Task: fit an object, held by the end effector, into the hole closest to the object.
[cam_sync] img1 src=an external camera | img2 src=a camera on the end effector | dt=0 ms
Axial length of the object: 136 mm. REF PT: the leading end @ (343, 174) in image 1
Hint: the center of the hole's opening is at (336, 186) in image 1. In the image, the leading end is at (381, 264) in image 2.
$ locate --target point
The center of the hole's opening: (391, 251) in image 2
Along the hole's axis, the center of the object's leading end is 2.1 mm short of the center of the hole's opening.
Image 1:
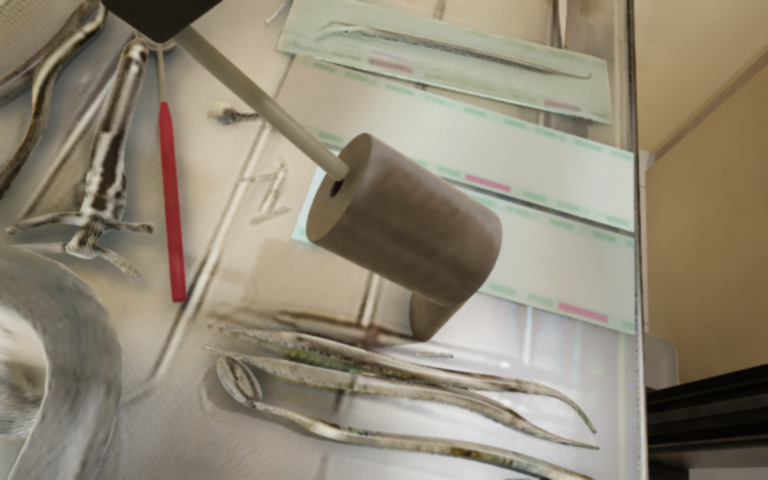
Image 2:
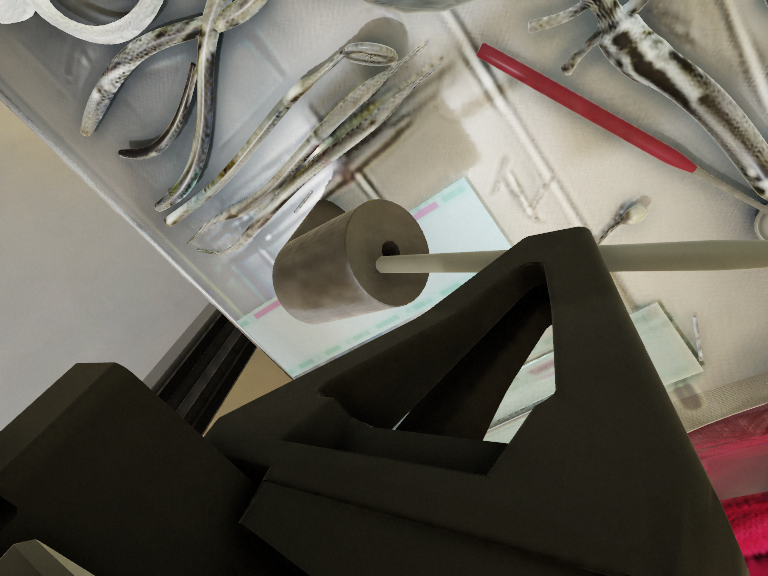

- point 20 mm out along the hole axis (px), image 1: (275, 152)
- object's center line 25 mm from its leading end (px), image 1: (272, 112)
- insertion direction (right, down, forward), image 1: [0.81, 0.42, 0.41]
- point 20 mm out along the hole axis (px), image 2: (433, 236)
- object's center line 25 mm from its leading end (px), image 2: (439, 263)
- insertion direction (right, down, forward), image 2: [-0.62, 0.17, 0.76]
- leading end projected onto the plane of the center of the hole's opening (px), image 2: (377, 266)
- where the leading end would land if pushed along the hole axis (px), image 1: (349, 178)
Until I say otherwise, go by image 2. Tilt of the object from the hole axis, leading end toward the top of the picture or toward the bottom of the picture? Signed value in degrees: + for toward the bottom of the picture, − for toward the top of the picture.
-11
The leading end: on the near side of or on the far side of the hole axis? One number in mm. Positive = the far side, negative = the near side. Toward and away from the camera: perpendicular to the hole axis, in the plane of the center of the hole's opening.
-8
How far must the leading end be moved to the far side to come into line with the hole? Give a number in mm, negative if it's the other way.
8
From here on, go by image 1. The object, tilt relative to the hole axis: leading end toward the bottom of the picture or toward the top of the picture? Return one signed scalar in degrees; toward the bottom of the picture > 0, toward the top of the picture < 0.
11
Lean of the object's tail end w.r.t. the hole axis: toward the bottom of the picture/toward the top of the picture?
up
